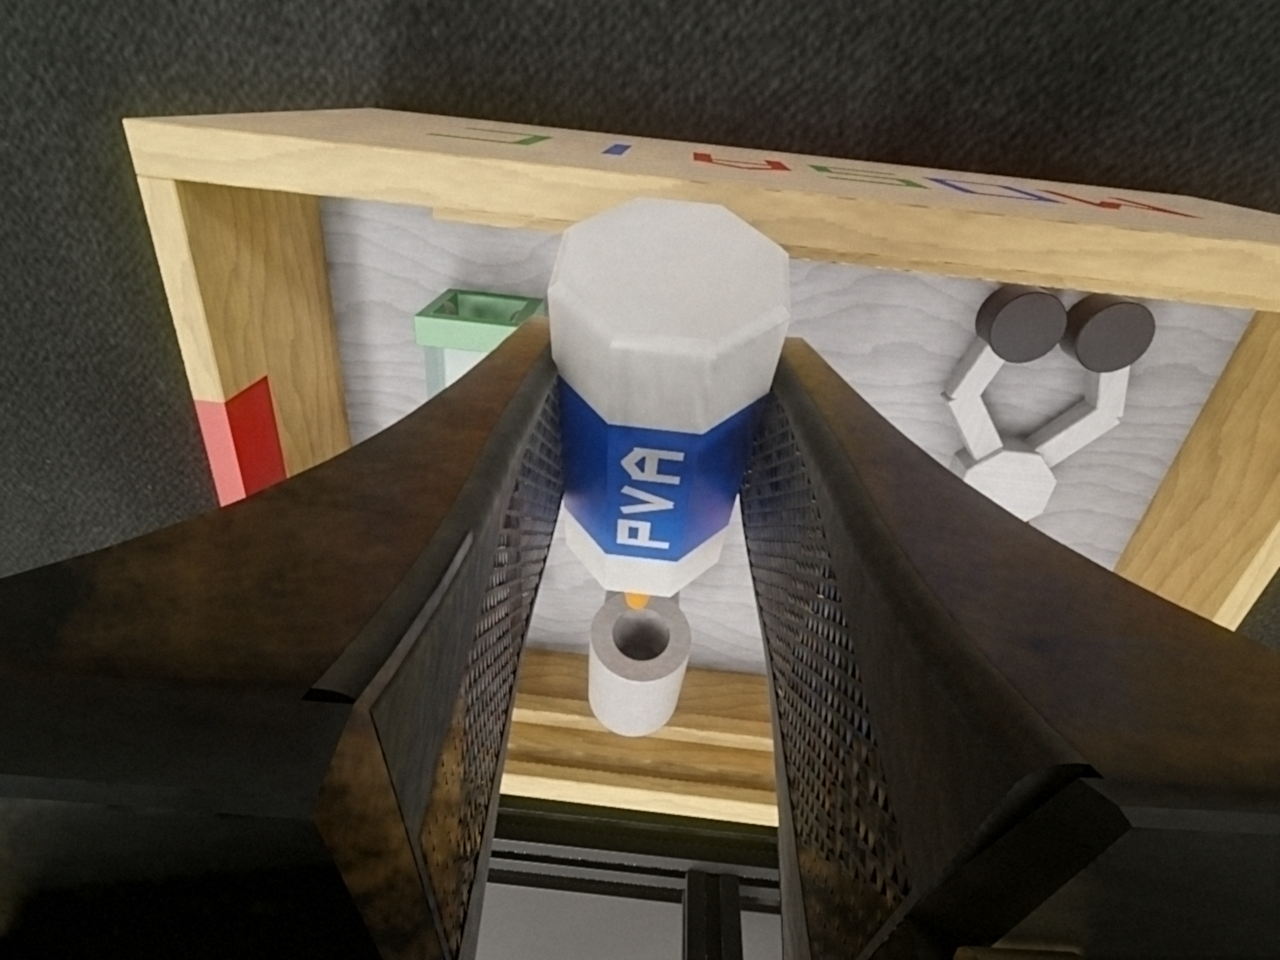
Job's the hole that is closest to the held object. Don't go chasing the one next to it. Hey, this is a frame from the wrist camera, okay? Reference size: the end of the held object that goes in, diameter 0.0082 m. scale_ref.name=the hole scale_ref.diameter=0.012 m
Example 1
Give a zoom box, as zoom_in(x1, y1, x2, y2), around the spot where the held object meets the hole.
zoom_in(550, 480, 780, 710)
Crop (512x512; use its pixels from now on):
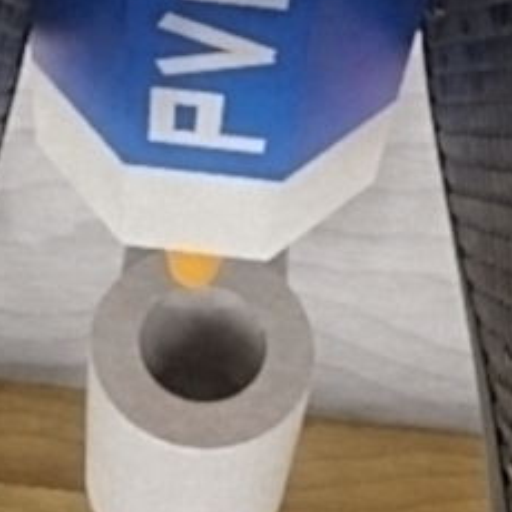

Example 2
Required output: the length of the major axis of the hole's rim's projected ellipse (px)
129 px

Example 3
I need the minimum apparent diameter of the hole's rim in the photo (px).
117 px

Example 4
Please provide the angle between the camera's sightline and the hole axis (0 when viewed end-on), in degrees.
28°

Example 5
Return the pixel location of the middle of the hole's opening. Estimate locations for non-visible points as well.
(203, 342)

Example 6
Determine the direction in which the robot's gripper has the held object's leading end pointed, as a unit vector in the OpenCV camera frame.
[-0.05, 0.58, 0.81]

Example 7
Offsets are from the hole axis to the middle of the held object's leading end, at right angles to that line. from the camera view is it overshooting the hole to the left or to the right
to the left

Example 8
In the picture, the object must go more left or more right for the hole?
More right

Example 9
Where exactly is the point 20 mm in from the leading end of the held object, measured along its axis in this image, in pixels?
(206, 151)

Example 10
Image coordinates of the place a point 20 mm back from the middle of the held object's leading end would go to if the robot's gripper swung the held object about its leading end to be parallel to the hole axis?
(209, 133)

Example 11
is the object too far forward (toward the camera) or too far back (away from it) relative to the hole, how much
too far back, 1.0 mm

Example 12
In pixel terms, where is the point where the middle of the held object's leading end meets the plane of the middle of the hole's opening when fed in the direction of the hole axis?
(186, 330)

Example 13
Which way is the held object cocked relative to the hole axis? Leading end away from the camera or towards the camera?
Away

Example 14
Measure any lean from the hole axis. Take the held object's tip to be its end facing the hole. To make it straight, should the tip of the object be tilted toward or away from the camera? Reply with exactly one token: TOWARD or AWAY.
TOWARD

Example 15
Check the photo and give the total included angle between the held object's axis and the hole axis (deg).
5°
